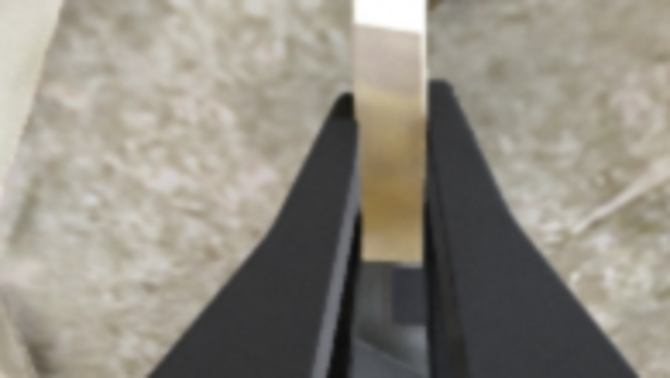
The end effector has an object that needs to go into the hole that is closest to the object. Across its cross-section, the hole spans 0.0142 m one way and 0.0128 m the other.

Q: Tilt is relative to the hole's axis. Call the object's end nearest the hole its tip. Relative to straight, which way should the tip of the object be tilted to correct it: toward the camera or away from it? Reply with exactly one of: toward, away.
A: toward
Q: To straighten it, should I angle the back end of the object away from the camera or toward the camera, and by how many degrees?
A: Away from the camera, 7 degrees
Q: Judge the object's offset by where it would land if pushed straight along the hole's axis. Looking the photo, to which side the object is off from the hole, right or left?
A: Left
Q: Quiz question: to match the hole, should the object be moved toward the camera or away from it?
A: Toward it
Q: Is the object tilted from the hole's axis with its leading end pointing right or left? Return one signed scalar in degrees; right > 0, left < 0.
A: 3
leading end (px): (394, 240)
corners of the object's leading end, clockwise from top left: (361, 217), (428, 217), (428, 265), (358, 264)
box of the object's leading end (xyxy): [358, 217, 428, 265]
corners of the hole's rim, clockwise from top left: (391, 266), (473, 270), (477, 328), (389, 324)
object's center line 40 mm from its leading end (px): (390, 43)
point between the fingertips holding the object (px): (393, 114)
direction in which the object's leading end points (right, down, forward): [-0.02, 0.65, 0.76]
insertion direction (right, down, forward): [-0.09, 0.74, 0.67]
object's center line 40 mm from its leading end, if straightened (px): (413, 21)
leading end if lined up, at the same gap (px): (437, 261)
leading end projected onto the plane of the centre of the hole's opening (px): (391, 275)
